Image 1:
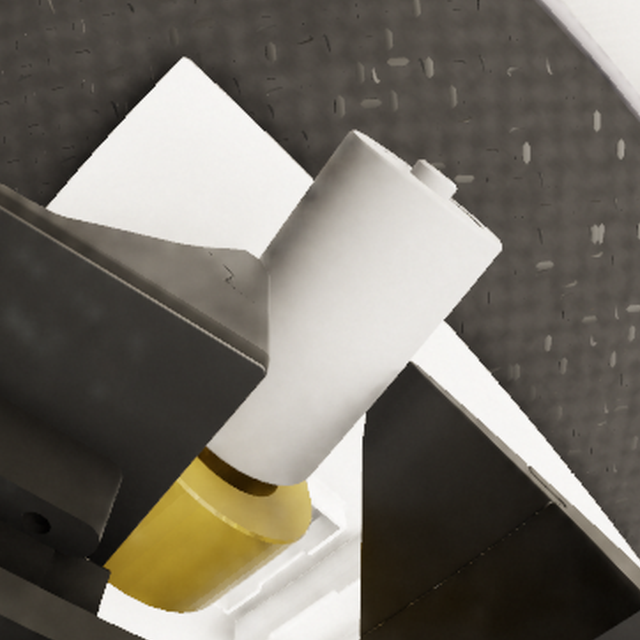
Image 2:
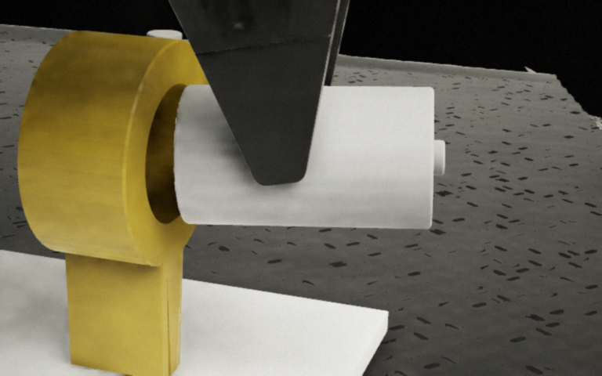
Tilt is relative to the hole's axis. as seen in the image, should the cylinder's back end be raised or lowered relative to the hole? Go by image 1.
it should be lowered.
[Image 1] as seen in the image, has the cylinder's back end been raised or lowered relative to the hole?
it's been raised.
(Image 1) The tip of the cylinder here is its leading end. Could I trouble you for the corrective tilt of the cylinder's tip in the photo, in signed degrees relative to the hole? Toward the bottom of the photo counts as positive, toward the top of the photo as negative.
-9.8°
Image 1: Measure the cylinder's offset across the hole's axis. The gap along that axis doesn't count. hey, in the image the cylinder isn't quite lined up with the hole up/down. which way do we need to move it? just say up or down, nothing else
up
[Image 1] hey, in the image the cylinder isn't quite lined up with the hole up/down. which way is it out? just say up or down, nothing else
down
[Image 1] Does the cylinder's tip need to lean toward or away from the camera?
It needs to lean toward the camera.
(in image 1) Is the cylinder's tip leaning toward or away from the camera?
It's leaning away from the camera.
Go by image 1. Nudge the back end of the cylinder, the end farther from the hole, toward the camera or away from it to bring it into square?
Away from it
